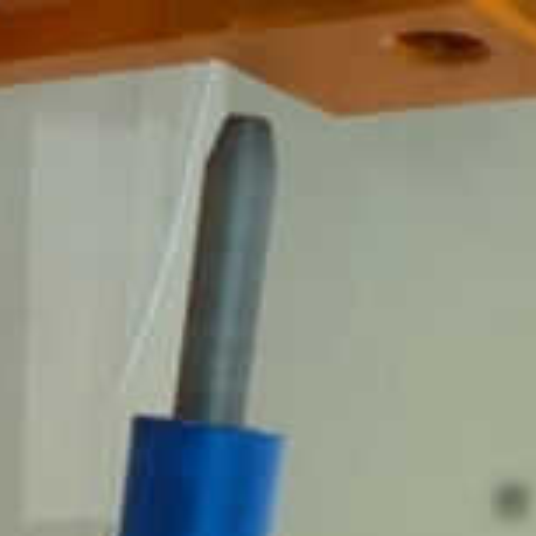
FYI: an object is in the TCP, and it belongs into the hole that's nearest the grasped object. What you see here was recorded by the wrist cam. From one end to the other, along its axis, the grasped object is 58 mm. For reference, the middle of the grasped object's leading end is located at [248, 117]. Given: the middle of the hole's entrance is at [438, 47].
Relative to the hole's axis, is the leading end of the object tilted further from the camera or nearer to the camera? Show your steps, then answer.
If it were straight, the object would be seen about 76° from end-on
It's seen about 83° from end-on
Its rear end leans 83 - 76 = 7° further from the camera, so its leading end points nearer to the camera
=> nearer
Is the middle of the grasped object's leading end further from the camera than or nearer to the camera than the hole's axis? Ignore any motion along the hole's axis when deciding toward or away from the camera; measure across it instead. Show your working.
Leading end at [248, 117], hole at [438, 47]
Gap along the axis ≈ 3.4 mm
Pushed straight in, it lands at [252, 74]
Its miss has a component of 43.1 px further from the camera
Scale that way ≈ 3.6 px/mm
Offset = 43.1 / 3.6 = 12.0 mm
=> further
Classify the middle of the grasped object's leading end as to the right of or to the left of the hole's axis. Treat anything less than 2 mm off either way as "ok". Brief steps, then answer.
Leading end at [248, 117], hole at [438, 47]
Gap along the axis ≈ 3.4 mm
Pushed straight in, it lands at [252, 74]
Its miss has a component of 182.4 px to the left
Scale that way ≈ 13.1 px/mm
Offset = 182.4 / 13.1 = 13.9 mm
=> left
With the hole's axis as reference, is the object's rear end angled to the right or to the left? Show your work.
Leading end at [248, 117]
30 mm back along its center line: [199, 492]
If it were straight, that would be at [214, 493]
The difference has a component of 17.4 px to the left
At about 12.48 px/mm, that's 17.4 / 12.48 = 1.4 mm
Its rear end leans asin(1.4 / 30) = 3° that way, so its leading end points to the right
=> left
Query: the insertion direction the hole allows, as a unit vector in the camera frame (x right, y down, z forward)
[0.09, -1.00, 0.00]
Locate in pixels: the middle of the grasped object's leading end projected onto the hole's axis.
[434, 92]
